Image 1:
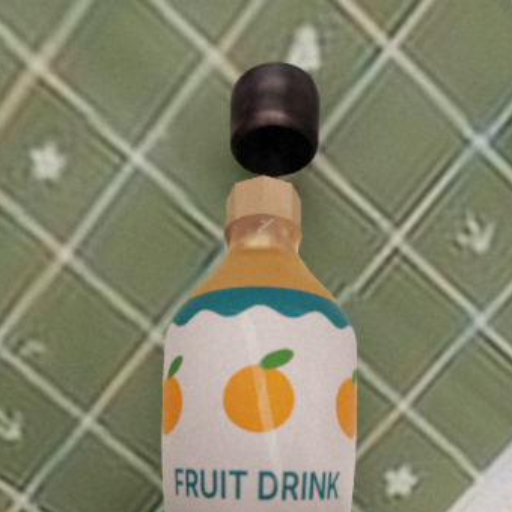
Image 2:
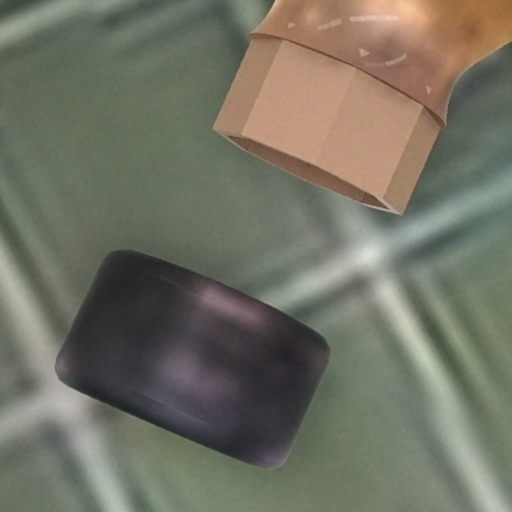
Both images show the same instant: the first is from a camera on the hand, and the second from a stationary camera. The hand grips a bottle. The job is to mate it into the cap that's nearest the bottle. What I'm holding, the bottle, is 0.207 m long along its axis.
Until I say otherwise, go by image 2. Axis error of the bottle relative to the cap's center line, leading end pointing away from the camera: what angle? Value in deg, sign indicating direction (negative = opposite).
5

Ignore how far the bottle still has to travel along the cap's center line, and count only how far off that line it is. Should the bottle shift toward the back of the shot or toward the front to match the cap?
Toward the back
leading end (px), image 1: (263, 200)
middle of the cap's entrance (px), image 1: (274, 153)
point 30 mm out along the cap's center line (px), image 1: (272, 247)
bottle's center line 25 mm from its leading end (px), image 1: (261, 277)
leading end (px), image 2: (307, 173)
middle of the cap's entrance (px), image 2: (222, 295)
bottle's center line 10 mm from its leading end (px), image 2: (341, 97)
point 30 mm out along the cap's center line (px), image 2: (321, 75)
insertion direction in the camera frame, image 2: [-0.39, 0.91, -0.11]
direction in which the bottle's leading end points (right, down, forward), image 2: [-0.41, 0.91, -0.02]
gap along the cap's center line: 17.2 mm
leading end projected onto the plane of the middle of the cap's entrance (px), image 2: (249, 303)
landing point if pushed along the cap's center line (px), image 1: (264, 143)
